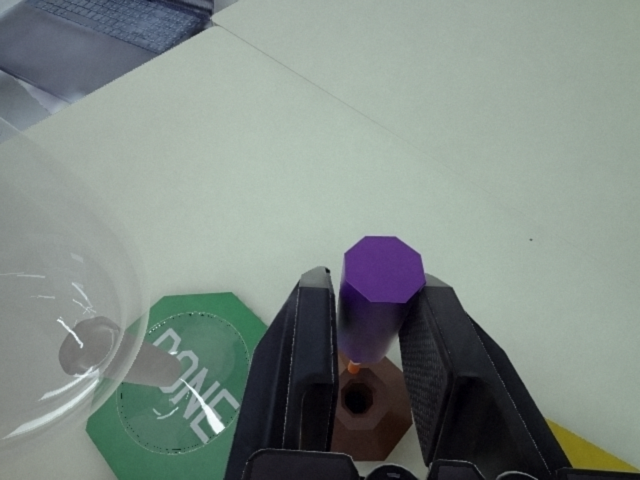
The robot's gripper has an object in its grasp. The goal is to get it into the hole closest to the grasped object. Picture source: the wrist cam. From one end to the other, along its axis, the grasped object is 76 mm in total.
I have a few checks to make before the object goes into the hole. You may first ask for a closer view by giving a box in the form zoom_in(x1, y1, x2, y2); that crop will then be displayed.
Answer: zoom_in(260, 310, 400, 450)
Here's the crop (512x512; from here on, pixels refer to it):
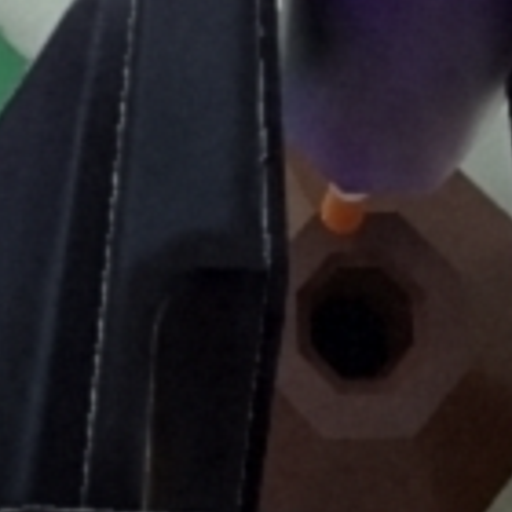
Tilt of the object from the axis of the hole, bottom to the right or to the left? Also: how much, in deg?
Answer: 3.2° left
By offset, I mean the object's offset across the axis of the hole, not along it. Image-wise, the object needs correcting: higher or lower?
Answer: Lower
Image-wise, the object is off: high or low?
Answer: High
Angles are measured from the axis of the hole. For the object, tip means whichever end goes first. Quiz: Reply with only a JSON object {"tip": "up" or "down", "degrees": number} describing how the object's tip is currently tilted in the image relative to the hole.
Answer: {"tip": "down", "degrees": 8.8}
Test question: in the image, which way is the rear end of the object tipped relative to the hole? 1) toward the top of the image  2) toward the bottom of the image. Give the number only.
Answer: 1
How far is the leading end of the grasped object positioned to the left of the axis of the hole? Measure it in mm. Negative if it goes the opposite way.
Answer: 2
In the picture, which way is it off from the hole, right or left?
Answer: left
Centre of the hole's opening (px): [362, 320]
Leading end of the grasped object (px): [340, 217]
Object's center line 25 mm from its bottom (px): [365, 135]
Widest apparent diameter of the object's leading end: 41 px
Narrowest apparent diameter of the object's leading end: 38 px
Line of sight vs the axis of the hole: 5.3°
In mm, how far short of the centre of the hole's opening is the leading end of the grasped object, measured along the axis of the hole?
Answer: Unclear when looking along the axis: roughly 0 to 13 mm. A side view would help.
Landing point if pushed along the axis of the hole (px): [339, 220]
